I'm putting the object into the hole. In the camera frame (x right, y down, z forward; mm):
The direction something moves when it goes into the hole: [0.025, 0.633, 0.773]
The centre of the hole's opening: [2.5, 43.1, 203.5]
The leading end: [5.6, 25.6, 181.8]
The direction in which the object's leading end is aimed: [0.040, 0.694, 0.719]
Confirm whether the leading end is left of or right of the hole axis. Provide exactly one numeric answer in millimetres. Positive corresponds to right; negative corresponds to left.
3.8

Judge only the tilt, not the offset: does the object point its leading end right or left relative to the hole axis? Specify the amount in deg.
Right, 1 degree

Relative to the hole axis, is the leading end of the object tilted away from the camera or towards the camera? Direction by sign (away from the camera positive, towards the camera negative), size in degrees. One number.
-5
